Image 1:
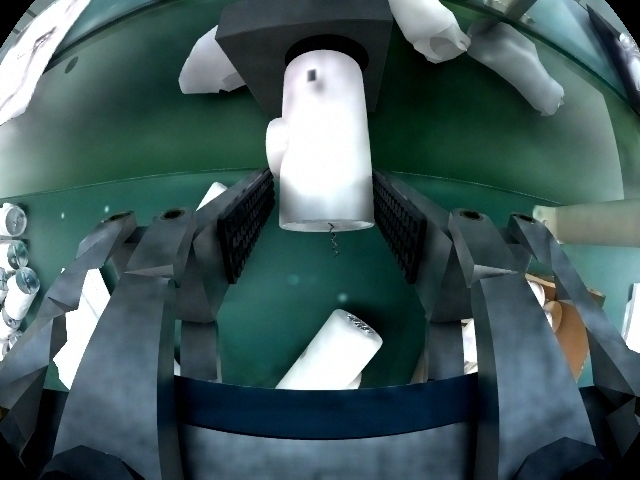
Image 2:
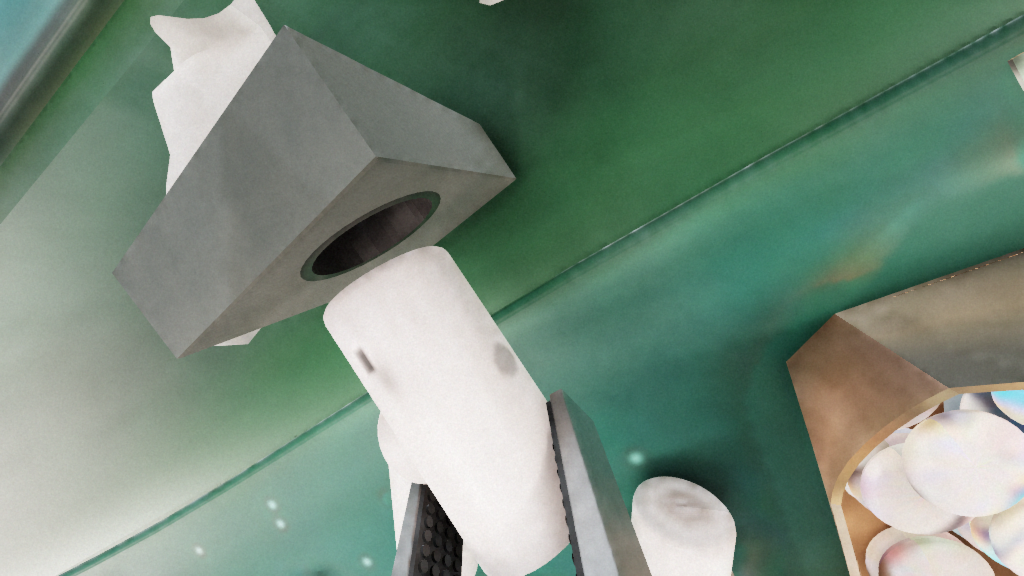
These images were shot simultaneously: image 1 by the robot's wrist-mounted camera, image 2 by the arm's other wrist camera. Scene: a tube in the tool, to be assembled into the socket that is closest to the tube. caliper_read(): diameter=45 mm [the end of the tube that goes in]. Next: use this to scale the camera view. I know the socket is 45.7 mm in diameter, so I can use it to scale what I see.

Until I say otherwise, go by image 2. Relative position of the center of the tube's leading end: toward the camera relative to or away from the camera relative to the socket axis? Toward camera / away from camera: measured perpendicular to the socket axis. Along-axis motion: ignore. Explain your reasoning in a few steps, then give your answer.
Image 2: leading end at (385, 280), socket at (376, 237)
Image 1: leading end at (323, 73), socket at (326, 61)
Let g be the gap along the axis, d the offset away from image 2's camera, and s the offset to the right in image 2
s ≈ -5.6 mm
In image 2 it looks 13.1 mm out along the axis: 0.97 g + 0.26 d + 0.01 s = 13.1
In image 1 it looks -2.4 mm across the axis (right is positive): -0.53 d + 0.85 s = -2.4
Solving: g = 14.8 mm, d = -4.5 mm
Answer: Toward

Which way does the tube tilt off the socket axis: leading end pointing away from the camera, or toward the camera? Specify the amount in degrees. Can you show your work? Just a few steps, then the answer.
Leading end at (385, 280)
50 mm back along its center line: (468, 406)
If it were straight, that would be at (471, 400)
The difference has a component of 2.9 px toward the camera
At about 0.73 px/mm, that's 2.9 / 0.73 = 4.0 mm
Its tail end leans asin(4.0 / 50) = 5° that way, so its leading end points away from the camera
Answer: Away, 5°

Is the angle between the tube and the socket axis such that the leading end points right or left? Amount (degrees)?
Right, 2°
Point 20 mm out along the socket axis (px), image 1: (327, 86)
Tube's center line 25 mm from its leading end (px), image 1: (324, 106)
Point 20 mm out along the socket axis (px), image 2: (409, 285)
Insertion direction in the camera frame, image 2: [-0.57, -0.82, -0.05]
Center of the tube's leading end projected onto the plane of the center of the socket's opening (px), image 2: (359, 243)
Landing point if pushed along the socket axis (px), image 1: (322, 55)
